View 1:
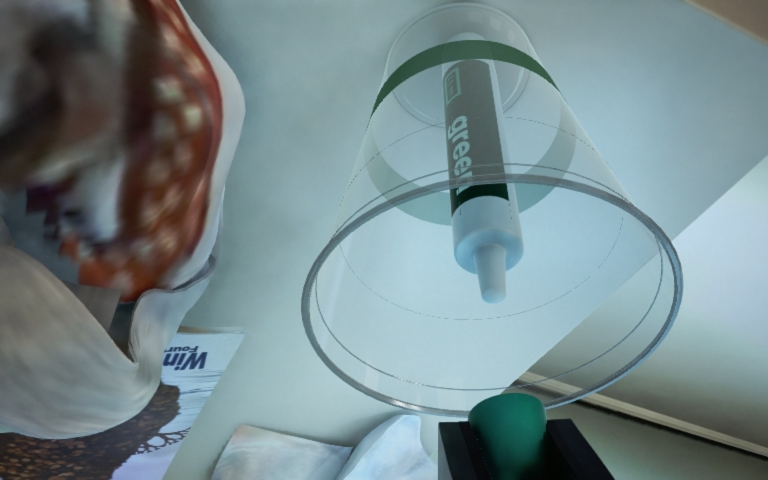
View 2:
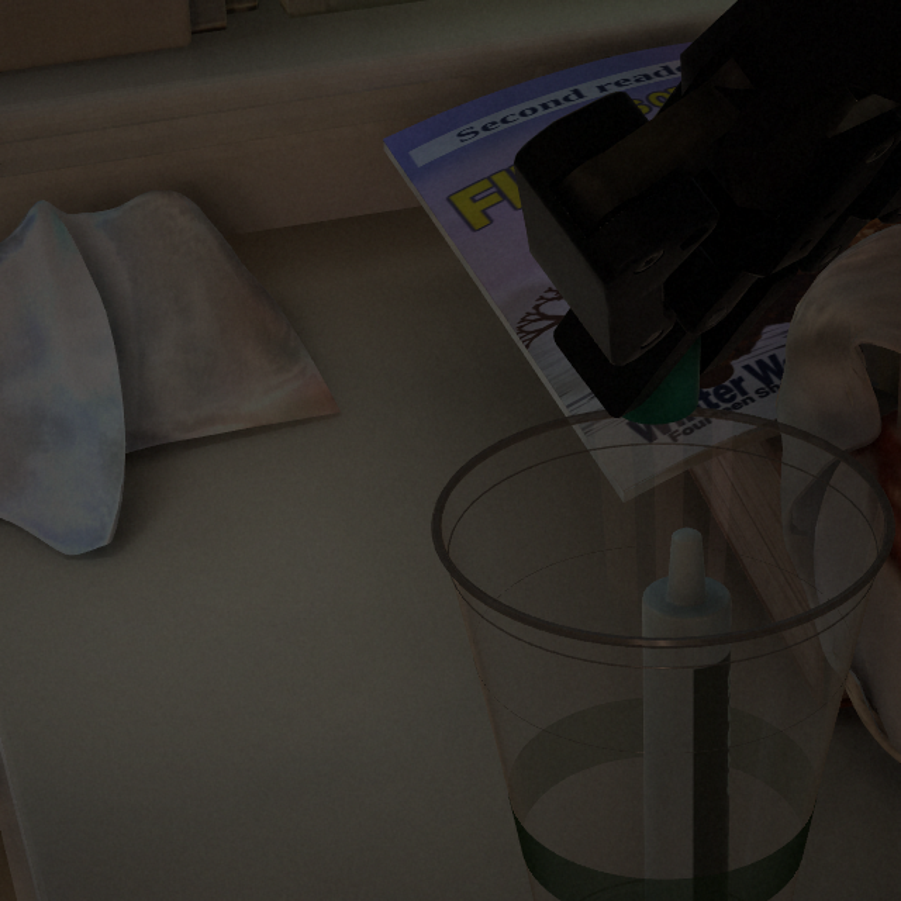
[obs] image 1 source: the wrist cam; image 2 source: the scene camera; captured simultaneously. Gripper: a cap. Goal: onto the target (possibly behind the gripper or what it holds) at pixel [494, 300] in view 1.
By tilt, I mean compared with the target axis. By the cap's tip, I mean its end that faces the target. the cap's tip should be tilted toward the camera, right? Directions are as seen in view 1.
no
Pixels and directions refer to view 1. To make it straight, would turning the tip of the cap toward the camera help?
No
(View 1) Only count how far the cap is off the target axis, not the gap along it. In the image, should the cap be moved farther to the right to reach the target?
Yes
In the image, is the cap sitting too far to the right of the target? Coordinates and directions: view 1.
No
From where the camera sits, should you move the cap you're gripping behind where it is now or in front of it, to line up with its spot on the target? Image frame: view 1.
In front
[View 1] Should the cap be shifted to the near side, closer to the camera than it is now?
Yes
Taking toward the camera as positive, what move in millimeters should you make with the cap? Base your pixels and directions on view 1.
8 mm
